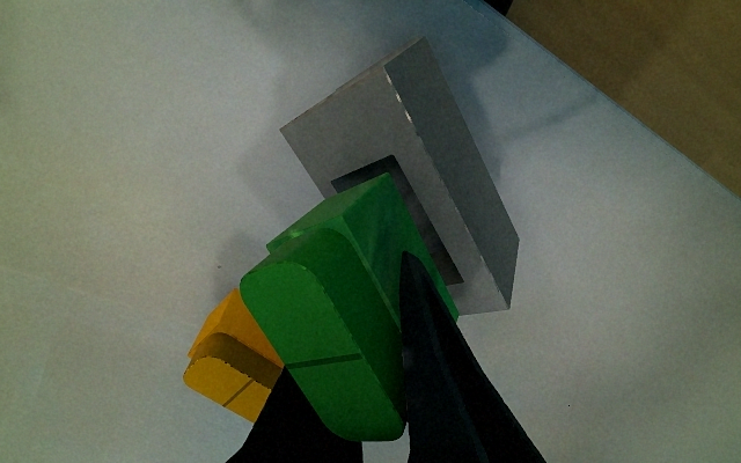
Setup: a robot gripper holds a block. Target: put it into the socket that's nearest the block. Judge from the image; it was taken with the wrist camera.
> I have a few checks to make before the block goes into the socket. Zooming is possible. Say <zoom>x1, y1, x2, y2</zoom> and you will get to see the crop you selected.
<zoom>150, 3, 610, 463</zoom>
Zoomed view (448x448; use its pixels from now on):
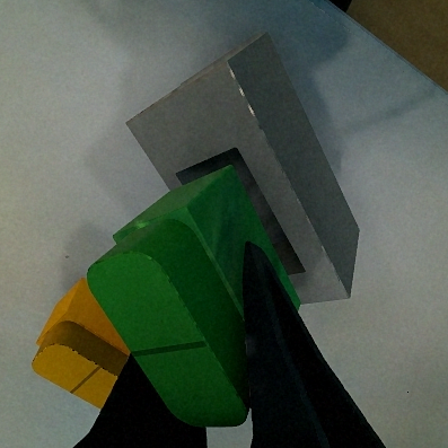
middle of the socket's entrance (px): [241, 223]
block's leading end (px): [234, 247]
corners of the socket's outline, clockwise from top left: [174, 173], [236, 146], [306, 272], [245, 282]
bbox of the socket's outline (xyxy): [174, 146, 306, 282]
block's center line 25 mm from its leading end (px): [210, 282]
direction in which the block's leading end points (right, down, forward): [0.37, -0.43, 0.82]
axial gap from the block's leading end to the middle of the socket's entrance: 14.9 mm
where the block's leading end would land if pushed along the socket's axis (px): [246, 226]
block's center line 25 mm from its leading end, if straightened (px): [211, 291]
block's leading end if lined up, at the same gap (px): [229, 244]
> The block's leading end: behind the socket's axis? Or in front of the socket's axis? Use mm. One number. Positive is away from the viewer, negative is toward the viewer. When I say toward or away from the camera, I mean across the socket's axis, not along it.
0.1
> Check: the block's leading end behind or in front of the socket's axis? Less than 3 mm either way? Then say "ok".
ok
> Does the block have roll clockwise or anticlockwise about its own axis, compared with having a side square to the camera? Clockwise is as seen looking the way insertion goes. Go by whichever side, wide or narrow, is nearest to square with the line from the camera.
clockwise
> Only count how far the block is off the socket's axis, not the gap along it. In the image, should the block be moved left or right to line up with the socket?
Left
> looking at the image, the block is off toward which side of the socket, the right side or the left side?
the right side
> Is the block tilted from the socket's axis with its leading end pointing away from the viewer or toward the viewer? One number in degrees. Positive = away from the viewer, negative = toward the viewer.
8
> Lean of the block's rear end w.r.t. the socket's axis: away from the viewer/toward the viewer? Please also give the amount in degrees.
toward, 8 degrees
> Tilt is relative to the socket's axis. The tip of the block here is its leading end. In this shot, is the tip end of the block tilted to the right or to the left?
It's tilted to the right.
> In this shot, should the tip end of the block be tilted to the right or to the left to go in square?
It should be tilted to the left.
